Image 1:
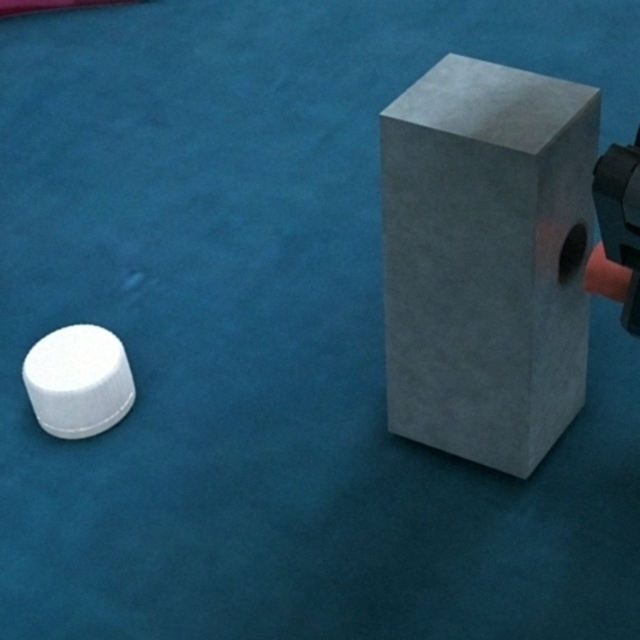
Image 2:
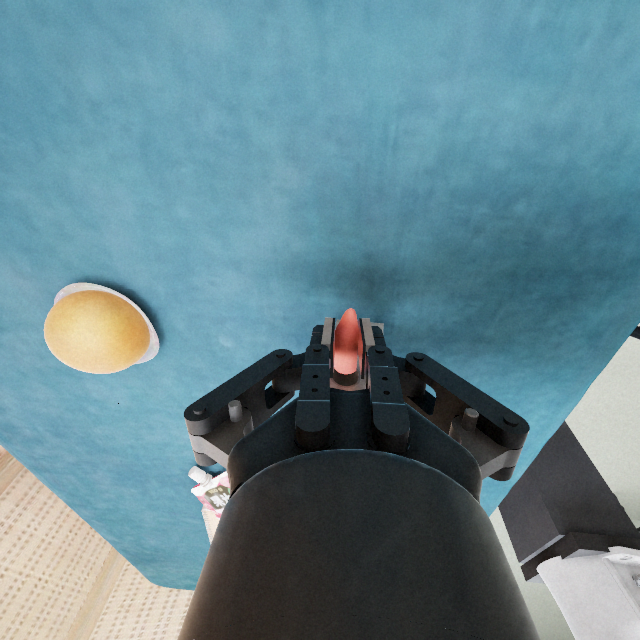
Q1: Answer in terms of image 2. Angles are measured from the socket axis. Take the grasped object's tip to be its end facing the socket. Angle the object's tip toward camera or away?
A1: away
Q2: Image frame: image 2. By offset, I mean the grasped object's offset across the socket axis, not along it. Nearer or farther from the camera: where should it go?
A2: nearer
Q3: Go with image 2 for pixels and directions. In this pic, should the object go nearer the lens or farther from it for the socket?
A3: Nearer
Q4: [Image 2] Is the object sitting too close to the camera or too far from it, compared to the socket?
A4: Too far
